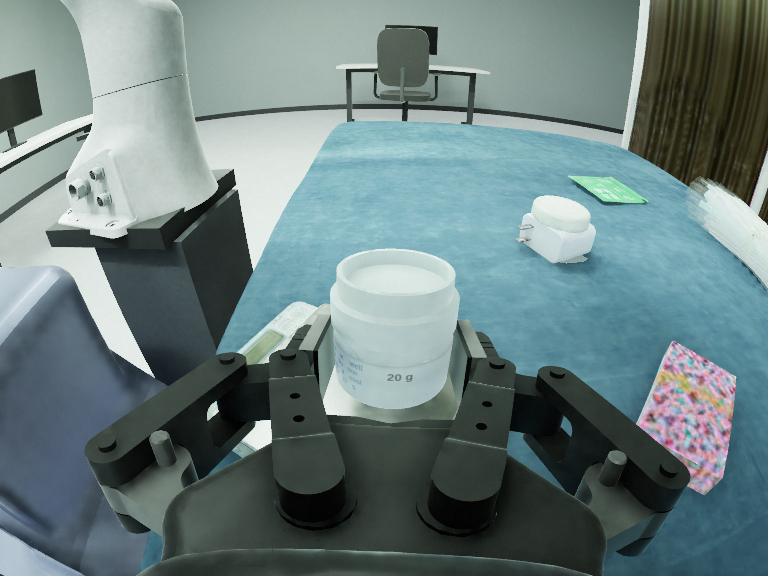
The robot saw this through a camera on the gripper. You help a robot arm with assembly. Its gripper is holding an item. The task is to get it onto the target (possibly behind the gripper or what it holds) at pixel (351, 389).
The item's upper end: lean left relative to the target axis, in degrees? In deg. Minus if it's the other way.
-1
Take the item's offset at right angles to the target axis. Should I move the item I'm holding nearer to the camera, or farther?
I should move it farther.
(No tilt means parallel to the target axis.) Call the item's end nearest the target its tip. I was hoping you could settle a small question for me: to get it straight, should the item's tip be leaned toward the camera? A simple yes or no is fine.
No
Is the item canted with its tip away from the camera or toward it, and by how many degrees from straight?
Tip toward the camera, 10°
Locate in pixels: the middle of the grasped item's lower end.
[391, 373]
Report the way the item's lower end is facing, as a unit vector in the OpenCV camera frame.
[-0.03, 0.90, 0.43]
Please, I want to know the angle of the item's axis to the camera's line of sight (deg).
51°
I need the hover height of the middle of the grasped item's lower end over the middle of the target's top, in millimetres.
17 mm
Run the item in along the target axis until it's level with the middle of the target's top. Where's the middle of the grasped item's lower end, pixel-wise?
[390, 398]
